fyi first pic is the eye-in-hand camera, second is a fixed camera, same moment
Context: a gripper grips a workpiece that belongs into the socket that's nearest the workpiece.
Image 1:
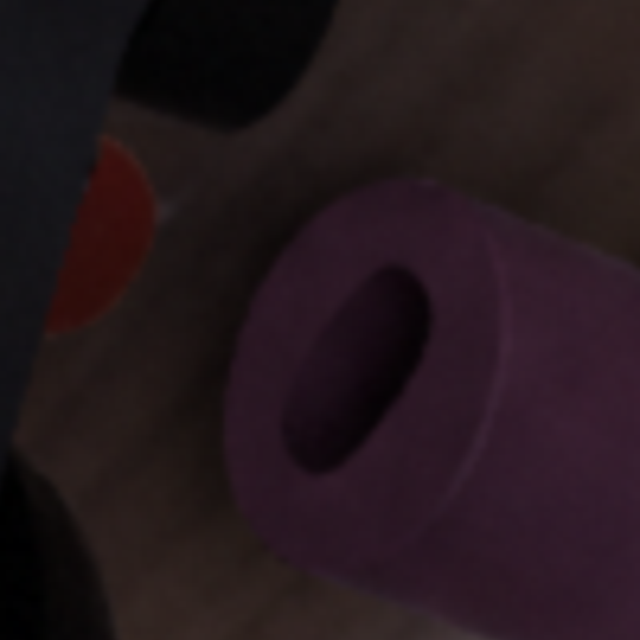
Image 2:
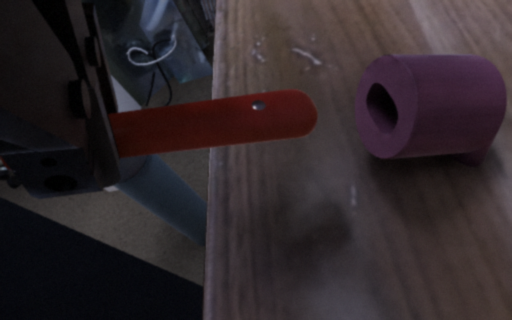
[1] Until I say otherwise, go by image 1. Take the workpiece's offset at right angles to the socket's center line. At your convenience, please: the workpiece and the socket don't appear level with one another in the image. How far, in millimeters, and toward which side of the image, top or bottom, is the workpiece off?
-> Toward the top, 1.6 mm
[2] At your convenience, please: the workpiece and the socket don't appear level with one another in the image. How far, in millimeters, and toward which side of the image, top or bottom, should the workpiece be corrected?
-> Toward the bottom, 1.6 mm
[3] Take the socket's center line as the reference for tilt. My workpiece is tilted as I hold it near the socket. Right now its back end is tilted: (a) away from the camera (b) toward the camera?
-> a
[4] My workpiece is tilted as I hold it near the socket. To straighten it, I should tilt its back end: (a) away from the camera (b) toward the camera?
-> b
